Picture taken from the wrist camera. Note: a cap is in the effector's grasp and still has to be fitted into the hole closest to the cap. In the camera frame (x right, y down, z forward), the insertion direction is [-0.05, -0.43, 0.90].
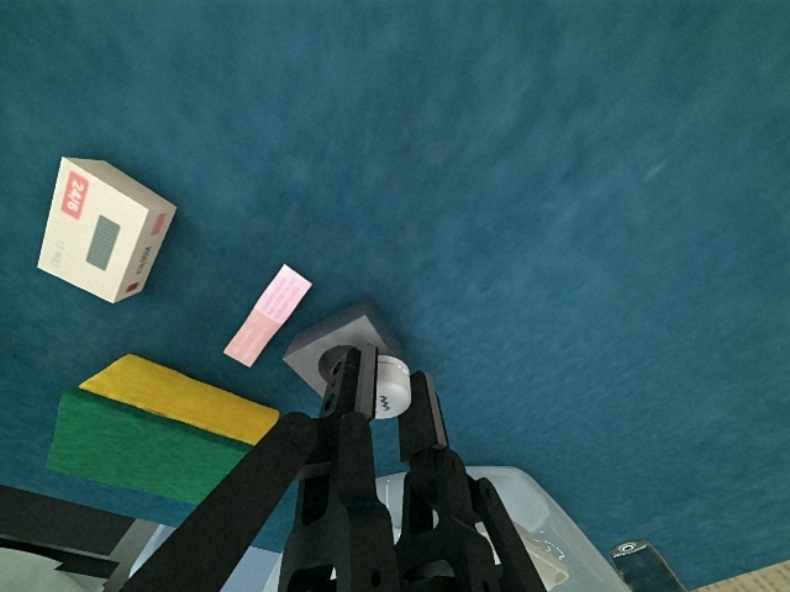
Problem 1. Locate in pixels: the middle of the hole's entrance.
[347, 368]
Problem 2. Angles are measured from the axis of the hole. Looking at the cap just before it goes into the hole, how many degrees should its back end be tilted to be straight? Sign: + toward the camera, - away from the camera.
+9°
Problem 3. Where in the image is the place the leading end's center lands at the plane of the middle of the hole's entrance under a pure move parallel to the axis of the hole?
[381, 367]
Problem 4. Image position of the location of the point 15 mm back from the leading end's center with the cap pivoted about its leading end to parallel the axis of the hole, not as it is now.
[380, 397]
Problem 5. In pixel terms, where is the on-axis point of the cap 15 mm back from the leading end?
[379, 400]
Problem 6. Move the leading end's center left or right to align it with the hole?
Left
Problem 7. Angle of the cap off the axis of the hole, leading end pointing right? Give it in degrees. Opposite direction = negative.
1
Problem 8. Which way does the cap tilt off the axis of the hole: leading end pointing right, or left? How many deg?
Right, 1 degree
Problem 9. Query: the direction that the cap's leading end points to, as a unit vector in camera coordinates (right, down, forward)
[-0.01, -0.56, 0.83]
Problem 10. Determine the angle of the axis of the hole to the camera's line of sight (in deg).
43 degrees
